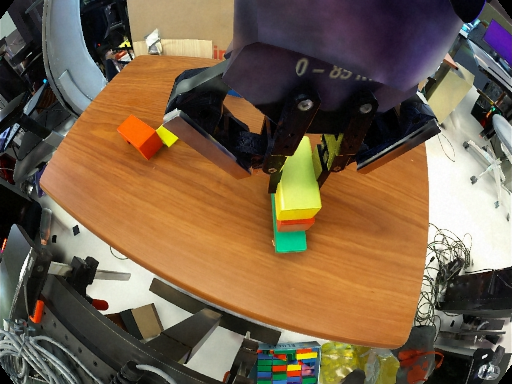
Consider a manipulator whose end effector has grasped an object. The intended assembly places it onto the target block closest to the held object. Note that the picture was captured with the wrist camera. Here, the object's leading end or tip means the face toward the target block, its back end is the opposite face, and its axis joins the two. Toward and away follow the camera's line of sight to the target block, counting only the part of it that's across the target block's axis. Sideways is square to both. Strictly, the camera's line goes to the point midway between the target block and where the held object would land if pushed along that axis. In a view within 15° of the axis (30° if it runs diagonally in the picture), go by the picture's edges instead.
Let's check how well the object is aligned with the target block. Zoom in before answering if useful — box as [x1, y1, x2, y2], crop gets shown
[210, 130, 350, 270]
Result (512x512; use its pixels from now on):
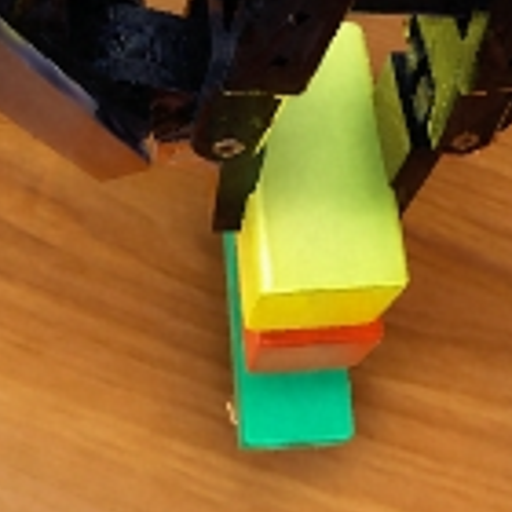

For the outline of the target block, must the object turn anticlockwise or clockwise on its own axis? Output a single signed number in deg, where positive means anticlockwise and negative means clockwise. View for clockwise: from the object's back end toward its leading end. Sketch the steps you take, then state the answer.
Across its leading end, its midline runs from (232, 205) to (355, 200)
Matched to the target block, that would run from (232, 204) to (355, 200)
So it's rolled about 0°
Final answer: 0

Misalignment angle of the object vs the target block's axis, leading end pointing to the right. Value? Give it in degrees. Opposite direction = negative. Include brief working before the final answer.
Leading end at (295, 202)
20 mm back along its center line: (309, 163)
If it were straight, that would be at (309, 162)
The difference has a component of 0.8 px to the right
At about 4.8 px/mm, that's 0.8 / 4.8 = 0.2 mm
Its back end leans asin(0.2 / 20) = 1° that way, so its leading end points to the left
Final answer: -1

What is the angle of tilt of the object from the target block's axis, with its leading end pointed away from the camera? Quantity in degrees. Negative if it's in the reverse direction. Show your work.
Leading end at (295, 202)
20 mm back along its center line: (309, 163)
If it were straight, that would be at (309, 162)
The difference has a component of 0.9 px nearer to the camera
At about 4.18 px/mm, that's 0.9 / 4.18 = 0.2 mm
Its back end leans asin(0.2 / 20) = 1° that way, so its leading end points further from the camera
Final answer: +1
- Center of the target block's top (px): (309, 217)
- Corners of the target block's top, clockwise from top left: (237, 107), (350, 105), (386, 339), (258, 347)
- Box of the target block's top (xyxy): [237, 105, 386, 347]
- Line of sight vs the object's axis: 26 degrees
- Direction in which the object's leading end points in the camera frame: [0.00, 0.38, 0.93]
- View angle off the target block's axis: 26 degrees
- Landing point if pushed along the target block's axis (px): (294, 205)
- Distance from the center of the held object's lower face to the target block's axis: 4.5 mm
